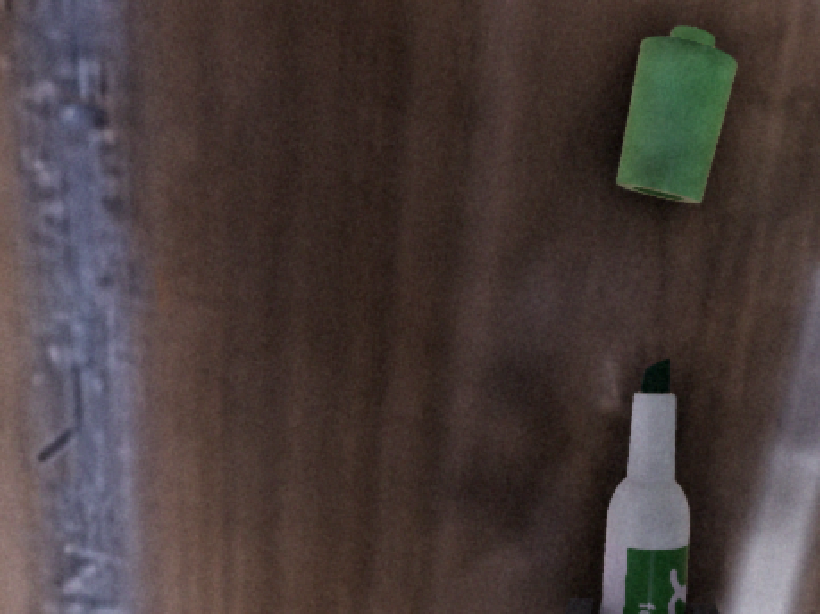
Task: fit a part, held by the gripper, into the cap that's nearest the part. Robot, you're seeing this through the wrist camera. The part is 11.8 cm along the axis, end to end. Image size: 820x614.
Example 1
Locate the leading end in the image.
(661, 358)
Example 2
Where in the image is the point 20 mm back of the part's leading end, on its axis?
(655, 463)
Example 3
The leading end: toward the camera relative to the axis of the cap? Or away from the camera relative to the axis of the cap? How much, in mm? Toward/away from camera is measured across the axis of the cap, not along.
Hard to tell from this view: somewhere between 12 mm toward and 3 mm away. A closer look or another angle would help.
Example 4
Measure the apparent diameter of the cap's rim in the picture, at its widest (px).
53
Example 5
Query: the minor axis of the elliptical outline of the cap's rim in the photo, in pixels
5
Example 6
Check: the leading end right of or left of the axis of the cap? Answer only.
Right
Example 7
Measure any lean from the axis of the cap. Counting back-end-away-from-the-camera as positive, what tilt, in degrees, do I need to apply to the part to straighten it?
7 degrees
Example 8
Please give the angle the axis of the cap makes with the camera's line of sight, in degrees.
85
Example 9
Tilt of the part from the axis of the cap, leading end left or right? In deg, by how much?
10° left
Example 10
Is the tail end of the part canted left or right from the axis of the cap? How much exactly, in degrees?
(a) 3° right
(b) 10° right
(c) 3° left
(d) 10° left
b
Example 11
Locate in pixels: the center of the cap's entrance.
(658, 193)
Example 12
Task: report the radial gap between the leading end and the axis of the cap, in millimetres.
7
